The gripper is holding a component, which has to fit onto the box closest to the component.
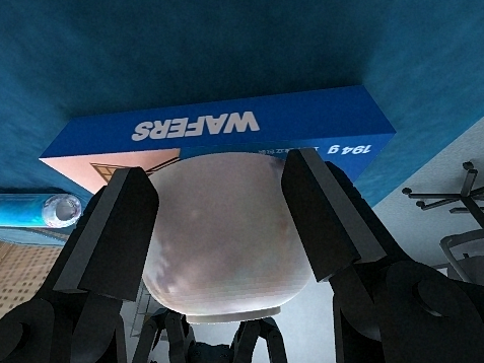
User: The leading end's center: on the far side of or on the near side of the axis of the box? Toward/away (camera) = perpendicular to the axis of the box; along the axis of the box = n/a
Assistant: Near side
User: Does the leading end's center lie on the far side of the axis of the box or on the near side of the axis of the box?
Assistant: Near side
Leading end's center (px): (223, 208)
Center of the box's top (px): (207, 190)
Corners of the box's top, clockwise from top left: (36, 158), (399, 130), (329, 213), (126, 215)
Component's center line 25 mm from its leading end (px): (226, 245)
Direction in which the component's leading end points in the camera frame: [-0.08, -0.84, 0.54]
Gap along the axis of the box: 18.7 mm
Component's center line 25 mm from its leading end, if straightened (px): (220, 245)
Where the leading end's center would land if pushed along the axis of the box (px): (224, 186)
